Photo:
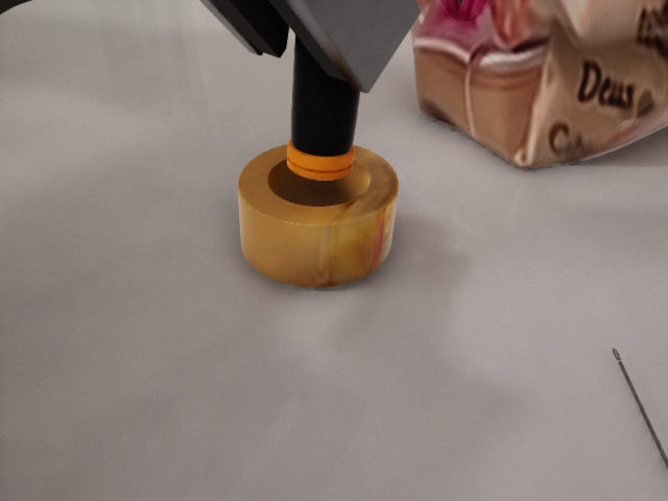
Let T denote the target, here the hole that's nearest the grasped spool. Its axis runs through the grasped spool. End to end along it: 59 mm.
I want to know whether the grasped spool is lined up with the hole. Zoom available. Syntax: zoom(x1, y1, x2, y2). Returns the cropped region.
zoom(210, 20, 410, 220)
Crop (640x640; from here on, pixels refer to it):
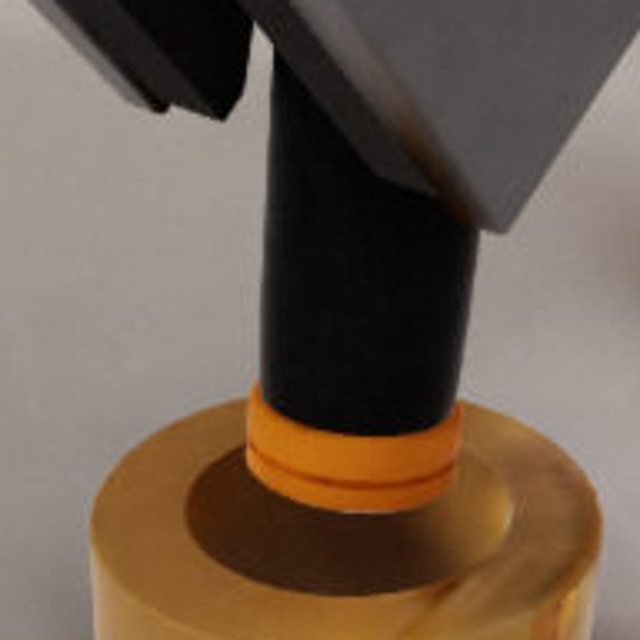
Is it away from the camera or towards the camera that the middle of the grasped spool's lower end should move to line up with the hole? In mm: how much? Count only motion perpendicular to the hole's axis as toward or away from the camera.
0.2 mm away
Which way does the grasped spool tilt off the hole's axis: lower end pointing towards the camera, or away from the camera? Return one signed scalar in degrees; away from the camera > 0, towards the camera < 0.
-4.3
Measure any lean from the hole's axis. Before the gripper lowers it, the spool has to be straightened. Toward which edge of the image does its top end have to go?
Left
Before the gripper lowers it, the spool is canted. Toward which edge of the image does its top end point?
Right
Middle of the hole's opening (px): x=347, y=505
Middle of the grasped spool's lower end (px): x=351, y=467
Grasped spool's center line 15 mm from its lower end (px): x=366, y=295
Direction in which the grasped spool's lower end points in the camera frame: [-0.09, 0.83, 0.55]
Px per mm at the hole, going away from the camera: 6.0
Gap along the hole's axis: 3.8 mm
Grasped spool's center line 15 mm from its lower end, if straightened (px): x=355, y=299
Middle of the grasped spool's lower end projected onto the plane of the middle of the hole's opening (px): x=349, y=506
